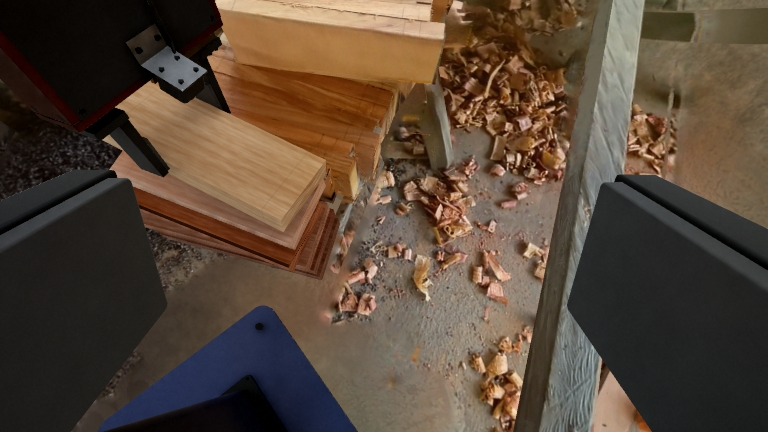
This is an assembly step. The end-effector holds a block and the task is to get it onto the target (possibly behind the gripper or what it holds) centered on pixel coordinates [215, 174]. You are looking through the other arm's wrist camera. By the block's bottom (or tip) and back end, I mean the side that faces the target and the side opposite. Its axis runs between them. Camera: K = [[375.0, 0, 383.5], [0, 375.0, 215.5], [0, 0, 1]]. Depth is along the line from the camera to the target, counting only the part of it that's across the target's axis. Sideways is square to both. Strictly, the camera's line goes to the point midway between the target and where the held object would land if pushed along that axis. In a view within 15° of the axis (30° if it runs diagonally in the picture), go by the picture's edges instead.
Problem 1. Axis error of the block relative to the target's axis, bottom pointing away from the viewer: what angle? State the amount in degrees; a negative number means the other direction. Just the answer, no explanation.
-3

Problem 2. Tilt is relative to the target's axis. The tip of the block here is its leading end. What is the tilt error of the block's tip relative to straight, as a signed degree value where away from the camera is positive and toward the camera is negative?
-3°

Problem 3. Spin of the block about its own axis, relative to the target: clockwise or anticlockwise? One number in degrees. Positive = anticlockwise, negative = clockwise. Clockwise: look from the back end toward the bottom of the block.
-5

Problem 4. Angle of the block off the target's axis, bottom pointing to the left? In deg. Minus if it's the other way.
13

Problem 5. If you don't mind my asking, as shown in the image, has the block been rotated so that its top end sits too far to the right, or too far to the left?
Its top end sits 13° too far to the right.

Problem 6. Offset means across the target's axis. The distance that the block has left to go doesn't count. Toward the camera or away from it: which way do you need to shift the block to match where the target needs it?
Toward

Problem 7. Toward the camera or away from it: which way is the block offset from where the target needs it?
Away

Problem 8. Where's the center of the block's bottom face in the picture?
(215, 157)

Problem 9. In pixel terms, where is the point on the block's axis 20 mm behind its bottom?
(210, 143)

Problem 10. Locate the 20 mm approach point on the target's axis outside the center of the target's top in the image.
(206, 165)

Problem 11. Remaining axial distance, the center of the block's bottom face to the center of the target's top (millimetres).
15 mm

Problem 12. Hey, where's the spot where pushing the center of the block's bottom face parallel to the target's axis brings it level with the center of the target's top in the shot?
(221, 164)
